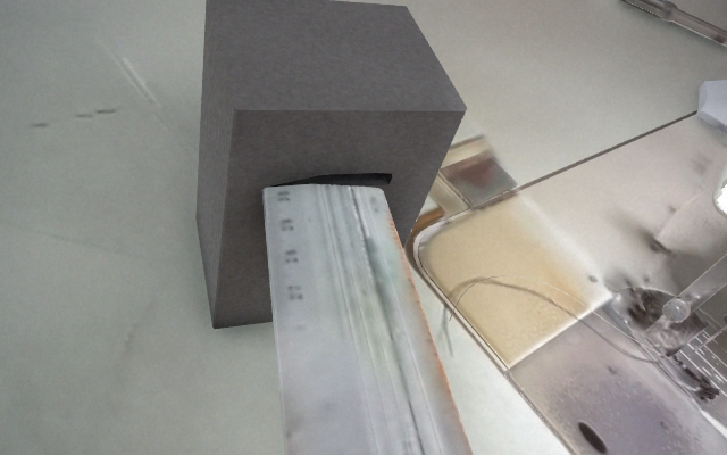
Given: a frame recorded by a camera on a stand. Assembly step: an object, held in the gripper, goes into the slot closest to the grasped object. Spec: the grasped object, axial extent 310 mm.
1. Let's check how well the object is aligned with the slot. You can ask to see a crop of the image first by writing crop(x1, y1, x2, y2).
crop(240, 35, 660, 455)
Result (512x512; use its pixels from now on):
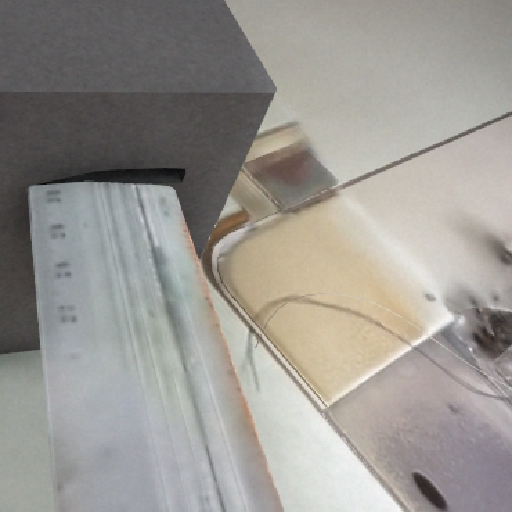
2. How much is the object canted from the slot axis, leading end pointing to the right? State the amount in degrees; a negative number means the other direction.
4
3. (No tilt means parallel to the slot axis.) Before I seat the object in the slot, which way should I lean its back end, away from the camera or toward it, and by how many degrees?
Away from the camera, by 12 degrees.
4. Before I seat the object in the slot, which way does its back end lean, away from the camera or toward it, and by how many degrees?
Toward the camera, by 12 degrees.
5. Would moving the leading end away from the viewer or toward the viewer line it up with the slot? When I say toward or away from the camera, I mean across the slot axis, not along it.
away
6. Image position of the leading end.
[102, 185]
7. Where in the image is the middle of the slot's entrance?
[114, 177]
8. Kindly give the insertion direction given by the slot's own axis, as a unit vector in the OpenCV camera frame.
[-0.28, -0.76, 0.59]
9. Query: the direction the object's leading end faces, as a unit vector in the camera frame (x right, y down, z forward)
[-0.18, -0.64, 0.74]
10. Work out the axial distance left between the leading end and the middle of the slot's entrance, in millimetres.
4
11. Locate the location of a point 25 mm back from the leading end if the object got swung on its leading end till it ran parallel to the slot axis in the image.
[137, 288]
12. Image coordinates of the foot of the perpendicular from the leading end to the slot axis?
[118, 190]
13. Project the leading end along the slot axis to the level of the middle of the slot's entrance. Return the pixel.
[98, 173]
